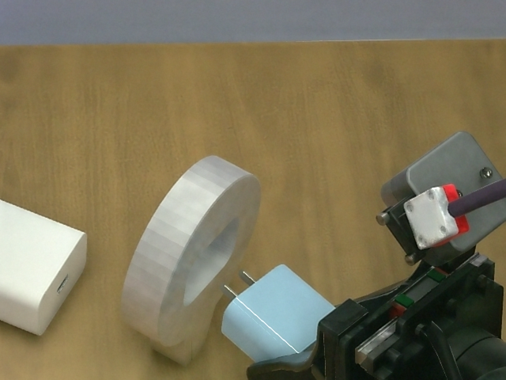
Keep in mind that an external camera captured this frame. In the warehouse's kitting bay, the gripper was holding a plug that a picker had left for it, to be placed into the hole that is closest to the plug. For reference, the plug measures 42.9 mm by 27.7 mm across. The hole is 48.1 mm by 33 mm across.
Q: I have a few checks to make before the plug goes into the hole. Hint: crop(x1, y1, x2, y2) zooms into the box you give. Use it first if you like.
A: crop(120, 100, 400, 380)
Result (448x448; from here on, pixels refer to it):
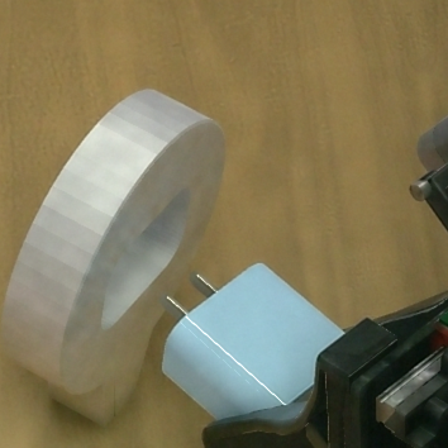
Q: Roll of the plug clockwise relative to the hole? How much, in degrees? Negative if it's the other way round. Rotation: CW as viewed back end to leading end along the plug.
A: -6
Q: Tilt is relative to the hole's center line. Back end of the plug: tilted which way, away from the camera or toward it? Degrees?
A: Toward the camera, 6°
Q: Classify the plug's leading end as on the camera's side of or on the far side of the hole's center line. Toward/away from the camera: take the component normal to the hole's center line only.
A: Far side
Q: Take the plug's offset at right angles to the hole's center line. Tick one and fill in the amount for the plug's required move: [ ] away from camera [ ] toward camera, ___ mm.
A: Toward camera, 7 mm
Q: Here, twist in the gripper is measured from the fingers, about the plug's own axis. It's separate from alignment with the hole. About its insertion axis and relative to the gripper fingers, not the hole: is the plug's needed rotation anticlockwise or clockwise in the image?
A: clockwise
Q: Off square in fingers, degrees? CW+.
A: -2°
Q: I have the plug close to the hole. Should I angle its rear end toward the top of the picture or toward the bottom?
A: Top
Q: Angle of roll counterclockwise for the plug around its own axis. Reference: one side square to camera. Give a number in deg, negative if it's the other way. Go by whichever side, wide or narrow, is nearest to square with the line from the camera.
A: -31
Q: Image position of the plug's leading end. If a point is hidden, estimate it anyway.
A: (176, 285)
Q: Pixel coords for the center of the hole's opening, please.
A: (146, 258)
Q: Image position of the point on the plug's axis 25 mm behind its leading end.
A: (234, 336)
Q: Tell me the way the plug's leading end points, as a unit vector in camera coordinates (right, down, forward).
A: [-0.71, -0.59, 0.40]
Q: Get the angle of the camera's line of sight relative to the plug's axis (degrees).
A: 68
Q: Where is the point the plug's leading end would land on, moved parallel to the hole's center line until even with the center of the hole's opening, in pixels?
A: (147, 270)
